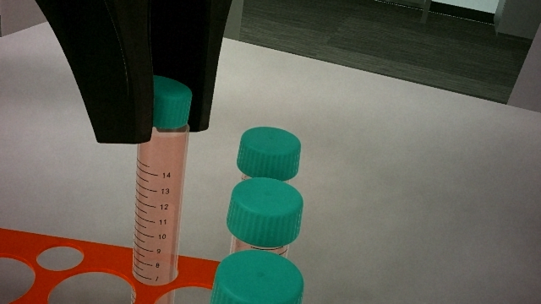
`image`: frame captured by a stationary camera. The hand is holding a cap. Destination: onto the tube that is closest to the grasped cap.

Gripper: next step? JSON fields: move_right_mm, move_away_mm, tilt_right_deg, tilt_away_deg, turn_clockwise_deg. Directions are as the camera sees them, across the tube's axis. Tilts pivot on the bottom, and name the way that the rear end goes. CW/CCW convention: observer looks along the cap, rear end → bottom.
{"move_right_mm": 2.9, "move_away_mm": -2.8, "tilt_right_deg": -7, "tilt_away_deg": -2, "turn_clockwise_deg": 0}

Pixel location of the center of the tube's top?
[164, 125]

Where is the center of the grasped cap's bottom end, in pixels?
[156, 115]

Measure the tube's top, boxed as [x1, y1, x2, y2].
[138, 115, 189, 137]

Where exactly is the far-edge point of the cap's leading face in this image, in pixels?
[156, 103]

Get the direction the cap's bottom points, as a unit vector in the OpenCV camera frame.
[-0.26, 0.89, 0.38]

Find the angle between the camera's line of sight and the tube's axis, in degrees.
65°

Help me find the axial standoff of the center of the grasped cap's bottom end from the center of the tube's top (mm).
2 mm
